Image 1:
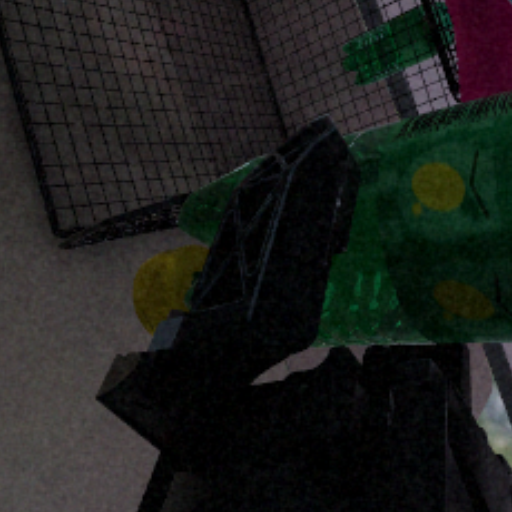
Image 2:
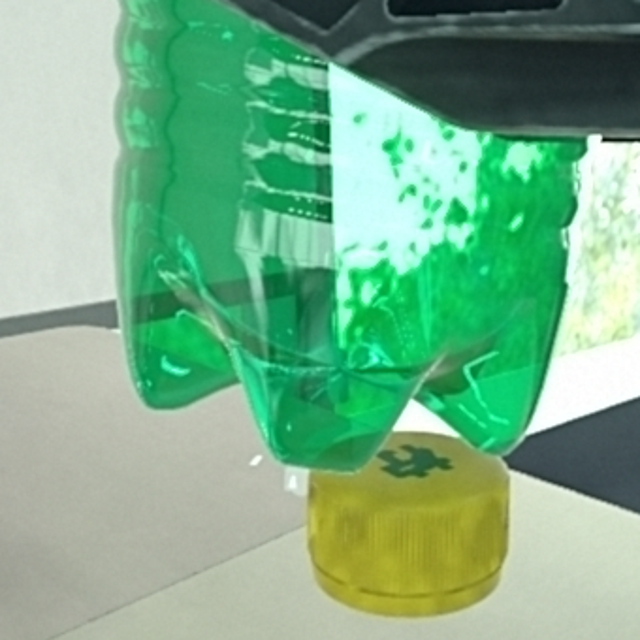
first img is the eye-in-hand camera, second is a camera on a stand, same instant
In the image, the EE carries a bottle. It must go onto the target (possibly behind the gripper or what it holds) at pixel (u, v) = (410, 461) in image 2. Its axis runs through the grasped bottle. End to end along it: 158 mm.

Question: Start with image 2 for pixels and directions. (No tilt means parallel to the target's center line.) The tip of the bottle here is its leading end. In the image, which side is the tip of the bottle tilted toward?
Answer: Left
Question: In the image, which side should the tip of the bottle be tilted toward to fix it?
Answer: Right
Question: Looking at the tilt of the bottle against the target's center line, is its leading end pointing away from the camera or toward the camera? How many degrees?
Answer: Toward, 3°
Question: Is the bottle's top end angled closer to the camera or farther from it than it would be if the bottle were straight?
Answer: It's angled farther from the camera.
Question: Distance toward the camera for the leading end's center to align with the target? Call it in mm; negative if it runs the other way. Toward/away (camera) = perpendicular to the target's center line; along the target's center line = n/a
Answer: 2
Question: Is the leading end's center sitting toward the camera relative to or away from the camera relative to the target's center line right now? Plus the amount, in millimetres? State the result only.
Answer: Away, 2 mm
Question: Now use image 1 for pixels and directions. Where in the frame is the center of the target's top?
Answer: x=204, y=287
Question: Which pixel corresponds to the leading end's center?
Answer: x=230, y=258
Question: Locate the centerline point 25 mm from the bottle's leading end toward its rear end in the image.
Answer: x=292, y=249
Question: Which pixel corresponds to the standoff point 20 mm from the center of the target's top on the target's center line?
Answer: x=252, y=273
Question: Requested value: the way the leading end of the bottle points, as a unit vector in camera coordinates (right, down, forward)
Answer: [-0.80, 0.16, 0.58]
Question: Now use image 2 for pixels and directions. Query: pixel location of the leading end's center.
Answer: x=337, y=410
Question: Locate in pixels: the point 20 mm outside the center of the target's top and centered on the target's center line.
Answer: x=413, y=323
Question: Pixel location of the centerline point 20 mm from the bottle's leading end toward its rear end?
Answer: x=351, y=265
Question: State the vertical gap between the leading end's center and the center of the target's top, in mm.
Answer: 7 mm
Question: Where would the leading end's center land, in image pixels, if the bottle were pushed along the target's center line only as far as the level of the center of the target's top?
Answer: x=338, y=454
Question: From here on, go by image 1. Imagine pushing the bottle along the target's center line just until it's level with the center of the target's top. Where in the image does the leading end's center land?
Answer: x=215, y=263
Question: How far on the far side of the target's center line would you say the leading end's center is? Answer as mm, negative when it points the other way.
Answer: 8
